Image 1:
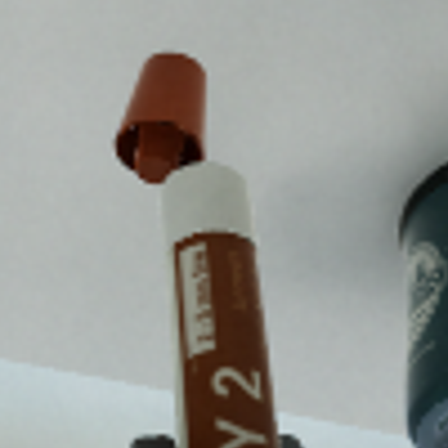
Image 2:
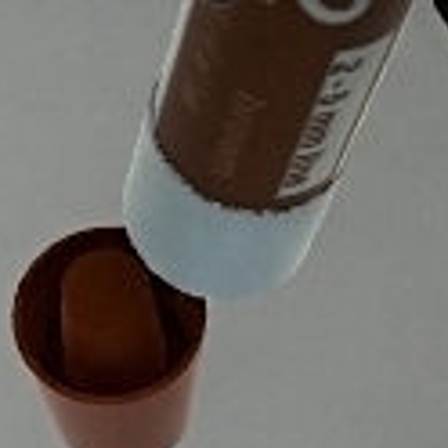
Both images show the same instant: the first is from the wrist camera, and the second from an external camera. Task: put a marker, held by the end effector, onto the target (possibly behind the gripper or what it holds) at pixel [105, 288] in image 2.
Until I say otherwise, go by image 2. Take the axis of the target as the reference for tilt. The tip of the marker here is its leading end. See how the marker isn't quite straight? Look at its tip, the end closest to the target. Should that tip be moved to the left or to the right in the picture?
Right

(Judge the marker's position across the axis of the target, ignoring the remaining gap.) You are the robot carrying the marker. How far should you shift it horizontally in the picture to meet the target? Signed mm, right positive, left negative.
-10.8 mm

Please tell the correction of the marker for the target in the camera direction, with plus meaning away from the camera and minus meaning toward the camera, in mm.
-2.9 mm
